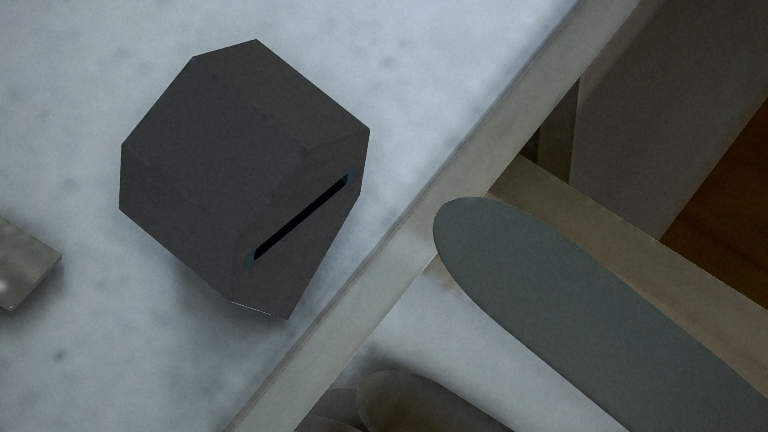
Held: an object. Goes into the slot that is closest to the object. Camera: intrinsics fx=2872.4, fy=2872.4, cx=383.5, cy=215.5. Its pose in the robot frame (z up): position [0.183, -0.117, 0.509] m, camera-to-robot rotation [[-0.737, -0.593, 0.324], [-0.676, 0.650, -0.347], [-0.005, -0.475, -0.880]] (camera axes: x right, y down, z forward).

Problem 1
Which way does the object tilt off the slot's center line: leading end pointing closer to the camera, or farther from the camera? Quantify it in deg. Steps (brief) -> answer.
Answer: If it were straight, the object would be seen about 72° from end-on
It's seen about 72° from end-on
Its tail end leans 72 - 72 = 0°
So: 0°

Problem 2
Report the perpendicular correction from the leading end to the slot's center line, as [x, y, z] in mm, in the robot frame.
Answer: [0.0, 18.8, -1.5]

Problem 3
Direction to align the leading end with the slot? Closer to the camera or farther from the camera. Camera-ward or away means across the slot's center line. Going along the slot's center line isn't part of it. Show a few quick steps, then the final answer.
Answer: Leading end at (442, 206), slot at (301, 216)
Gap along the axis ≈ 18.5 mm
Pushed straight in, it lands at (369, 148)
Its miss has a component of 10.0 px farther from the camera
Scale that way ≈ 1.82 px/mm
Offset = 10.0 / 1.82 = 5.5 mm
So: Closer

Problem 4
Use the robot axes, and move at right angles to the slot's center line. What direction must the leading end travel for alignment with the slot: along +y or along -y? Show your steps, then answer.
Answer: Move down in the image ≈ 18.0 mm, along [0.00, 0.93, -0.37]
Move farther from the camera ≈ -5.5 mm, along [0.00, -0.37, -0.93]
y: 18.0 × 0.93 + -5.5 × -0.37 = 18.8 mm
So: +y

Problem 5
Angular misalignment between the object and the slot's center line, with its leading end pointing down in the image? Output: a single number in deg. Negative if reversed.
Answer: -1

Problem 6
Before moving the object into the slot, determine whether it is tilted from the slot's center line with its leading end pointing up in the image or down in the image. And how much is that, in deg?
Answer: 1° up

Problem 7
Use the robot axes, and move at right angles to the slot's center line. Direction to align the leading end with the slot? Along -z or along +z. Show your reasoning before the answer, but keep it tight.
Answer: Move down in the image ≈ 18.0 mm, along [0.00, 0.93, -0.37]
Move farther from the camera ≈ -5.5 mm, along [0.00, -0.37, -0.93]
z: 18.0 × -0.37 + -5.5 × -0.93 = -1.5 mm
So: -z

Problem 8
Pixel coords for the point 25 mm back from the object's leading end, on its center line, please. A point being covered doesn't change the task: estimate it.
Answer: (542, 287)

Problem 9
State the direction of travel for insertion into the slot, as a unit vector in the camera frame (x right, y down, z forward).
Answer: [-0.74, -0.59, 0.32]

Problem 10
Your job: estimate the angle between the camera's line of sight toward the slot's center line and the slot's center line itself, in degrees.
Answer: 70

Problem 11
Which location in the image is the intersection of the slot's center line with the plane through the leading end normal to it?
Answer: (374, 276)
